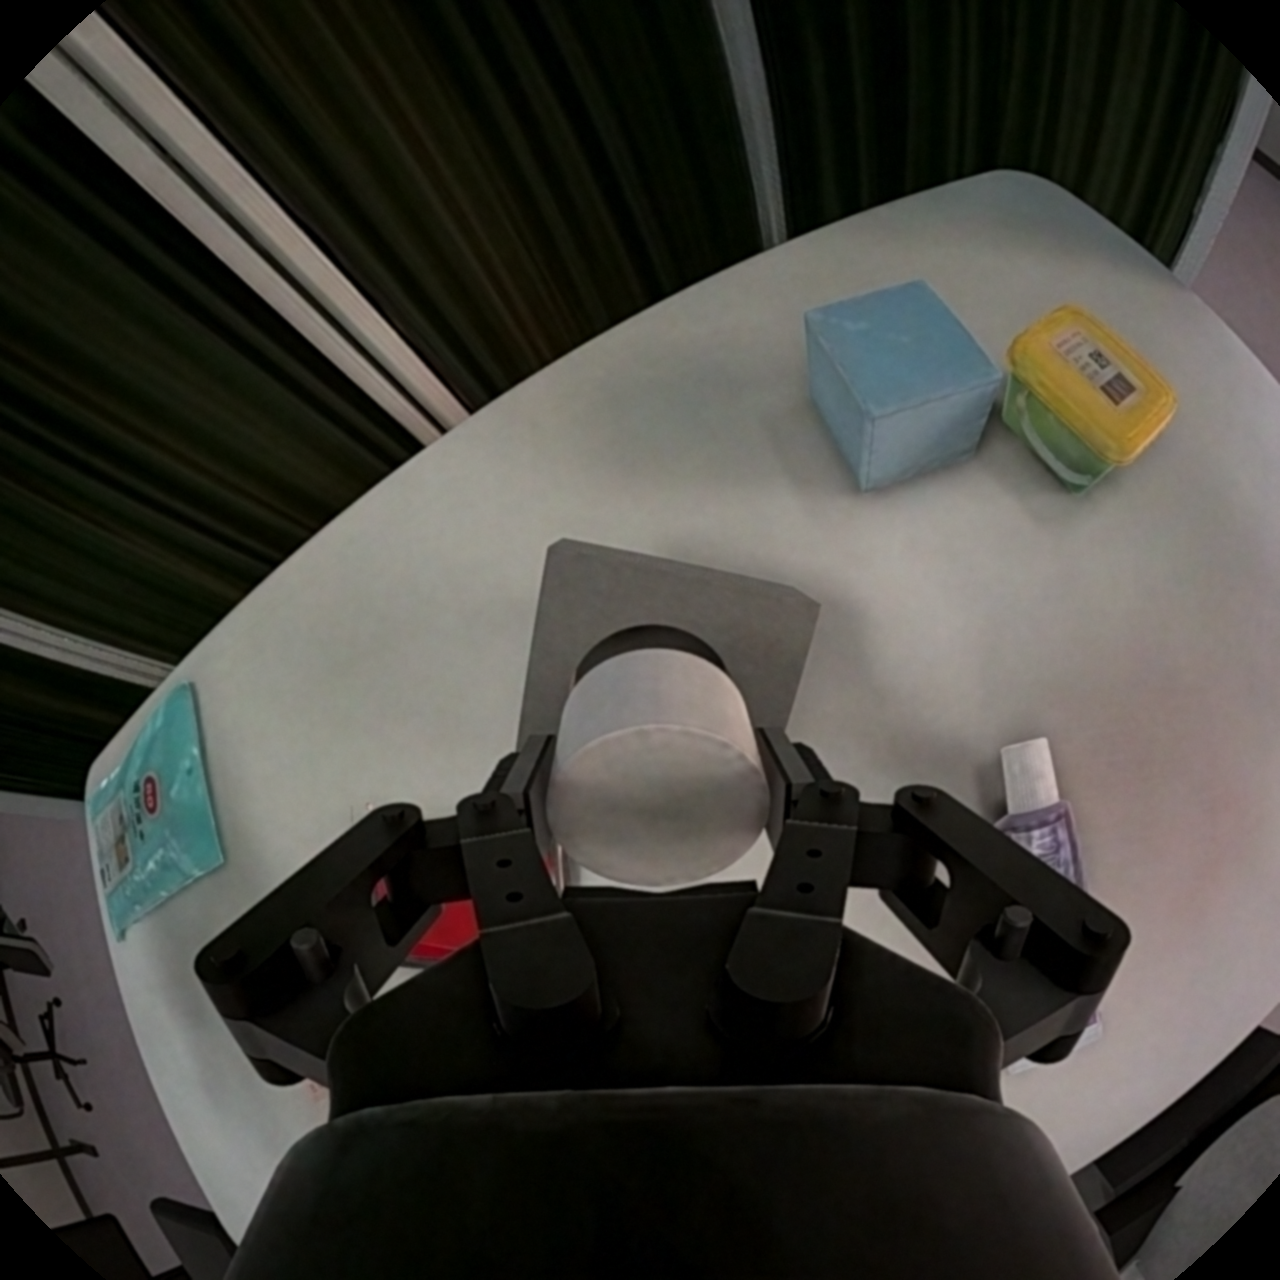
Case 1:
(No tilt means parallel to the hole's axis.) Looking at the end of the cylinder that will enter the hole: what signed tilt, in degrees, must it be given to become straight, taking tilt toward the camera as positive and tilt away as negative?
-12°
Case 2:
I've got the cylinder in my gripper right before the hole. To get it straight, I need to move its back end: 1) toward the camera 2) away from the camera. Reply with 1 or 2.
1
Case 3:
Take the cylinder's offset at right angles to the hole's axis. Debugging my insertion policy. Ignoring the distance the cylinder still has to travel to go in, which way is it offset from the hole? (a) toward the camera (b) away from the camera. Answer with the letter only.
a
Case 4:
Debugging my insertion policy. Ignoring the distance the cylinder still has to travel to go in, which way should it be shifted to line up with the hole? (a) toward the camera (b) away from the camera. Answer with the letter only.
b
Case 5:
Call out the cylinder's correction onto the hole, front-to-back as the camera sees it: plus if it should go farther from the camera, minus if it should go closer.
+6.0 mm
